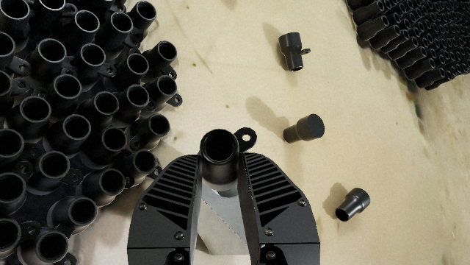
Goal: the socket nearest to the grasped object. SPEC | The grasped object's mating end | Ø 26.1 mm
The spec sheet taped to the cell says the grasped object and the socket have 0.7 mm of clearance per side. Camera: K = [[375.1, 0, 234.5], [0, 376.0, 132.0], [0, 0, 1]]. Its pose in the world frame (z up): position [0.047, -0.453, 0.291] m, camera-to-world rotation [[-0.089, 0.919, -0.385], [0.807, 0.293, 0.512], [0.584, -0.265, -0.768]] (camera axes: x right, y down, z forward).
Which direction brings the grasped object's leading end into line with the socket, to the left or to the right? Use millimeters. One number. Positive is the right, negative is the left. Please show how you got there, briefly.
Leading end at (221, 168), socket at (228, 176)
Gap along the axis ≈ 34.2 mm
Pushed straight in, it lands at (229, 176)
Its miss has a component of 1.1 px to the right
Scale that way ≈ 1.5 px/mm
Offset = 1.1 / 1.5 = 0.7 mm
So: -0.7
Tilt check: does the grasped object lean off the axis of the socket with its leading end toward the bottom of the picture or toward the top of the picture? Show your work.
Leading end at (221, 168)
30 mm back along its center line: (219, 153)
If it were straight, that would be at (210, 158)
The difference has a component of 4.8 px toward the top of the picture
At about 1.99 px/mm, that's 4.8 / 1.99 = 2.4 mm
Its tail end leans asin(2.4 / 30) = 5° that way, so its leading end points toward the bottom of the picture
So: down
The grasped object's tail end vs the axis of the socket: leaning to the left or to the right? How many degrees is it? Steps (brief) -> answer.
Leading end at (221, 168)
30 mm back along its center line: (219, 153)
If it were straight, that would be at (210, 158)
The difference has a component of 8.6 px to the right
At about 1.99 px/mm, that's 8.6 / 1.99 = 4.3 mm
Its tail end leans asin(4.3 / 30) = 8° that way, so its leading end points to the left
So: 8° right
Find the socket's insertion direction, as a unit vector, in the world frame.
[-0.15, 0.67, -0.73]
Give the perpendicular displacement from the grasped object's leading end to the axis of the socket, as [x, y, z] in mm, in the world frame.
[-0.1, -0.6, -0.5]
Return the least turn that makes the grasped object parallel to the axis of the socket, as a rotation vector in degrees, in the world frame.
[8, 5, 3]
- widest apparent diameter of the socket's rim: 42 px
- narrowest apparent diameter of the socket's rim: 41 px
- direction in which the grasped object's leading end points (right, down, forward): [-0.01, 0.34, 0.94]
